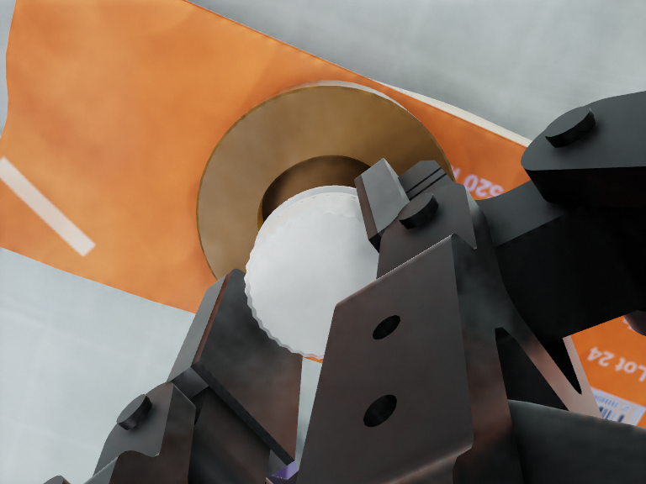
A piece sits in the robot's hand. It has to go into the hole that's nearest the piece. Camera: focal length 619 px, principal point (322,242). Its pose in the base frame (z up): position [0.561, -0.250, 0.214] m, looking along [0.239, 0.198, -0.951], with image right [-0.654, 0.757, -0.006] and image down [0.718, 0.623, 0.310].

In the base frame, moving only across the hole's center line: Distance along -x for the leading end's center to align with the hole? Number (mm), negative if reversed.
0
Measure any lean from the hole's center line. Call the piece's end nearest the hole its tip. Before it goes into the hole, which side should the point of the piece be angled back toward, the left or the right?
It should be angled back toward the left.
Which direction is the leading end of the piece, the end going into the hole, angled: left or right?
right
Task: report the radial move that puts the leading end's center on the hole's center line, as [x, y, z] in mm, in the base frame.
[0.1, -0.6, 0.0]
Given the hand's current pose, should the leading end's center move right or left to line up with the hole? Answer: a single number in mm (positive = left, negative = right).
+1
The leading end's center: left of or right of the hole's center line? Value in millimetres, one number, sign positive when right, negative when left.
+1
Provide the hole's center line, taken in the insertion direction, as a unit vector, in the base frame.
[0.00, 0.00, -1.00]
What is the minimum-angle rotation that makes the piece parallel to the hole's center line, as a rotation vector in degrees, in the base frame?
[-8, 1, 0]
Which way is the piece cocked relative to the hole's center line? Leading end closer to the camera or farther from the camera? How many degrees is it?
5.7° farther
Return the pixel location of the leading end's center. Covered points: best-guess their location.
(330,258)
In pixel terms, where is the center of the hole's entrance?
(327,221)
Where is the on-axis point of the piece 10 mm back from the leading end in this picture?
(325,271)
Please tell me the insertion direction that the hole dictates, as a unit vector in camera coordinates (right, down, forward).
[0.01, -0.31, 0.95]
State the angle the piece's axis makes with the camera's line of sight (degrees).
14.8
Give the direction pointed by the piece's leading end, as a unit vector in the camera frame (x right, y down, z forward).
[0.10, -0.21, 0.97]
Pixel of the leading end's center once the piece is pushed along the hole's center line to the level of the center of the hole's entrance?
(329,222)
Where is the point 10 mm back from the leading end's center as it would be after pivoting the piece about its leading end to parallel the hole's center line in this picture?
(330,276)
